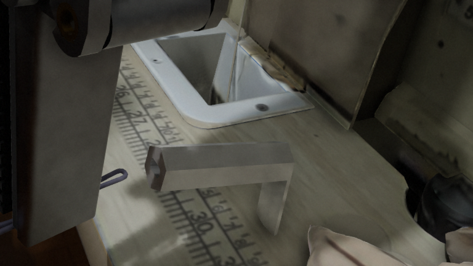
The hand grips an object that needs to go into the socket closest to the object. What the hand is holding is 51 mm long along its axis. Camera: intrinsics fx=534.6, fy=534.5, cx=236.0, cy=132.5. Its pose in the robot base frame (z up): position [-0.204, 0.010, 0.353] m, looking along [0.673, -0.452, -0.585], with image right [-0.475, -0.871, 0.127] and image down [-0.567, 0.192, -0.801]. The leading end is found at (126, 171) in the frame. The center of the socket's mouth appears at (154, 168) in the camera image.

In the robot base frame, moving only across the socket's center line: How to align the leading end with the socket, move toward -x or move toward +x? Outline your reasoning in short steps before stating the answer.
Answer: Move toward the bottom of the picture ≈ -0.5 mm, along [-0.63, 0.16, -0.76]
Move away from the viewer ≈ -2.7 mm, along [0.77, 0.13, -0.62]
x: -0.5 × -0.63 + -2.7 × 0.77 = -1.8 mm
Answer: -x

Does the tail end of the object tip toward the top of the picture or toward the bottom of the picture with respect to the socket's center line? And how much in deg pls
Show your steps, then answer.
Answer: Leading end at (126, 171)
30 mm back along its center line: (39, 210)
If it were straight, that would be at (25, 177)
The difference has a component of 33.3 px toward the bottom of the picture
At about 3.63 px/mm, that's 33.3 / 3.63 = 9.2 mm
Its tail end leans asin(9.2 / 30) = 18° that way, so its leading end points toward the top of the picture
Answer: 18° down

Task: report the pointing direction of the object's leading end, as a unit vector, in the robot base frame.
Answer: [0.33, -0.94, -0.08]

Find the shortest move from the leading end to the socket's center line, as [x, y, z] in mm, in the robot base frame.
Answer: [-1.8, -0.4, 2.0]

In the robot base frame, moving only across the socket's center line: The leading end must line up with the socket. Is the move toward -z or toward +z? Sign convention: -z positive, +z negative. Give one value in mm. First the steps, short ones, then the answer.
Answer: Move toward the bottom of the picture ≈ -0.5 mm, along [-0.63, 0.16, -0.76]
Move away from the viewer ≈ -2.7 mm, along [0.77, 0.13, -0.62]
z: -0.5 × -0.76 + -2.7 × -0.62 = 2.1 mm
Answer: -2.1

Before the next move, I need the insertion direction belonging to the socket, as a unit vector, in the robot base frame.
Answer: [0.00, -0.98, -0.21]

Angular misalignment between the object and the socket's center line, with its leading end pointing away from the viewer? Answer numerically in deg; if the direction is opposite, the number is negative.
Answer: 11
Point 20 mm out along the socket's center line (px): (93, 172)
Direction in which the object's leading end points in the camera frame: [0.65, -0.31, 0.69]
